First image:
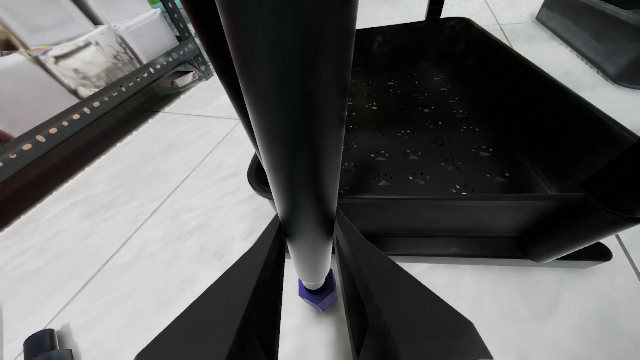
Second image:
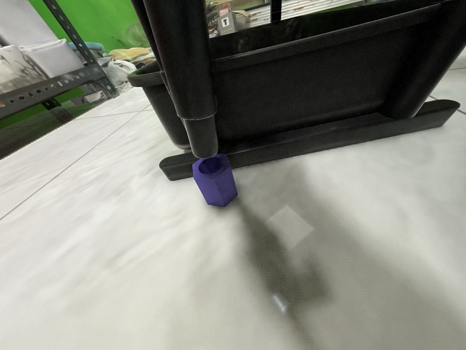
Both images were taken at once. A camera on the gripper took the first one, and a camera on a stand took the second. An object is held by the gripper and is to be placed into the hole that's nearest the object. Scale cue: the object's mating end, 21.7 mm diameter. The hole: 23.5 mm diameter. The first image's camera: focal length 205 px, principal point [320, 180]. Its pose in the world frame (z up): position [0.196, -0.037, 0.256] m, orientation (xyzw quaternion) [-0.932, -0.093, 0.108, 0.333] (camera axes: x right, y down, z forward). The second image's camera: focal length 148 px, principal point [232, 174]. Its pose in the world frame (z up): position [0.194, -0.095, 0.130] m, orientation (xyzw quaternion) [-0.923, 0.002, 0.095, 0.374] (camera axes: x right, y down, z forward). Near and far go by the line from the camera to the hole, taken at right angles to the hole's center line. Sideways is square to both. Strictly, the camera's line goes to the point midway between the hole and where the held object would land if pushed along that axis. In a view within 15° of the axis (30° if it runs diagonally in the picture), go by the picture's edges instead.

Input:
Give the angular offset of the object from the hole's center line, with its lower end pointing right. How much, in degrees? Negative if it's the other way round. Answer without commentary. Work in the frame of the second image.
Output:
-8
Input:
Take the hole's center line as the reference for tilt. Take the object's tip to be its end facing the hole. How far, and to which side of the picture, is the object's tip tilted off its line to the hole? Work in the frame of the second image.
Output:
8° to the left
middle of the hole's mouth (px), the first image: [315, 281]
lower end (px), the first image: [313, 276]
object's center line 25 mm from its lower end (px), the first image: [312, 268]
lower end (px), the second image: [205, 151]
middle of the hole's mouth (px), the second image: [210, 165]
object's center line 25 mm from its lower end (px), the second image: [200, 123]
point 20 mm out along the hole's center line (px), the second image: [203, 147]
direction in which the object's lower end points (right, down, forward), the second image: [0.04, 0.72, 0.69]
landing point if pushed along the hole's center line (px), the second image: [210, 165]
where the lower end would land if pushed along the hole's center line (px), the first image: [315, 281]
